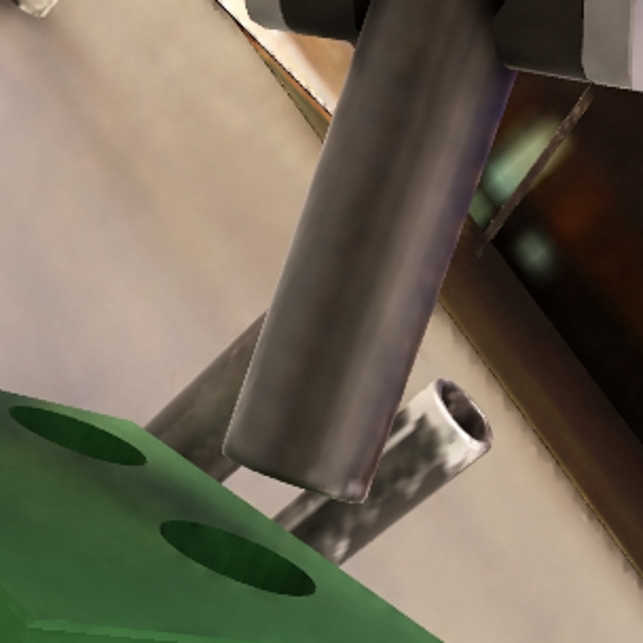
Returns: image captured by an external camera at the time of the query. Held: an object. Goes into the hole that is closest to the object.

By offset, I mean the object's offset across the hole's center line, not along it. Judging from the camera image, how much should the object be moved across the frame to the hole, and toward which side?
2 mm toward the left

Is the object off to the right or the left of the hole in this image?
The right

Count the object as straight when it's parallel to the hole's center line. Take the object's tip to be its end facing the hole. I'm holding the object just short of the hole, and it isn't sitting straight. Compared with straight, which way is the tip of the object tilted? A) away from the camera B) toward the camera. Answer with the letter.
B

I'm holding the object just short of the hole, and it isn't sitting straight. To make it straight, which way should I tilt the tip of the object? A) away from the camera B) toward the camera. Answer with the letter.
A

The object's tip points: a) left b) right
b

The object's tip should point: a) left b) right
a
